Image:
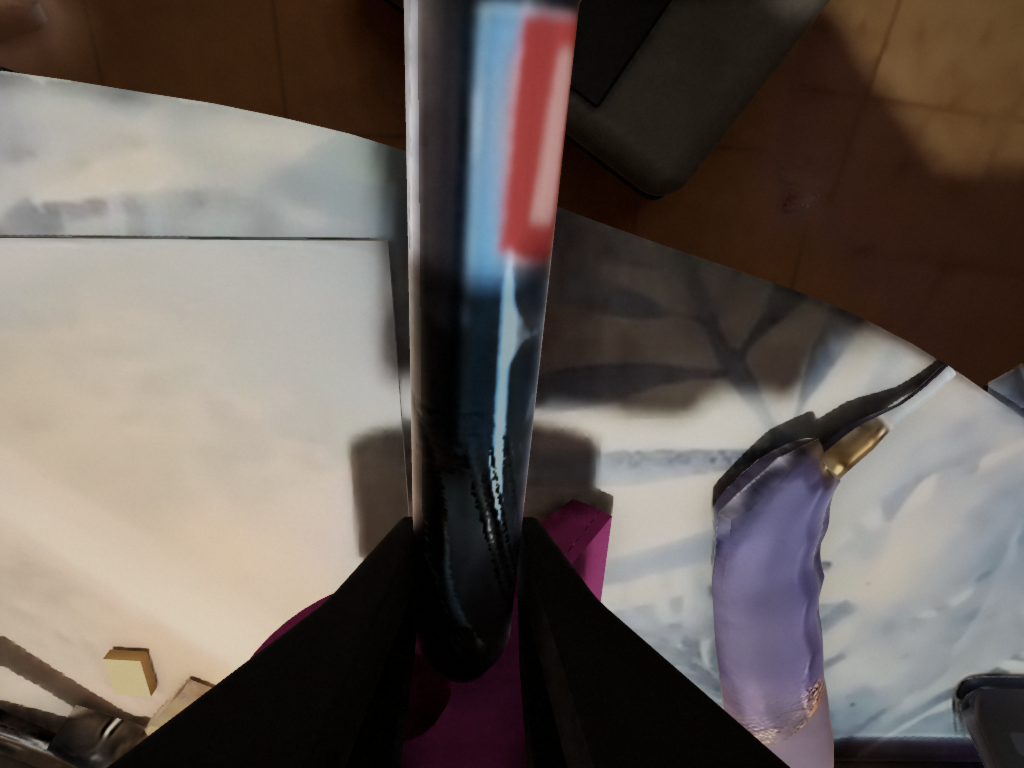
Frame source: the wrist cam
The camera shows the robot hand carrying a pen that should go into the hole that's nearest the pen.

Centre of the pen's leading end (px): [461, 649]
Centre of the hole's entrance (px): [401, 693]
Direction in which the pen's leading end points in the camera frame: [-0.05, 0.89, 0.46]
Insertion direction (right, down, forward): [-0.04, 0.90, 0.43]
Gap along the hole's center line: 12.0 mm
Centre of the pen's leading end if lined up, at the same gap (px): [398, 650]
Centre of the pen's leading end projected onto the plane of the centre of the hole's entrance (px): [461, 692]

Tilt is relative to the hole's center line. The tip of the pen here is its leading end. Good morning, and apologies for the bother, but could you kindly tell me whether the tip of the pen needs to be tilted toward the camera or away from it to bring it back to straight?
Toward

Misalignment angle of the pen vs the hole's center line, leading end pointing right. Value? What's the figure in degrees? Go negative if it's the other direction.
-1
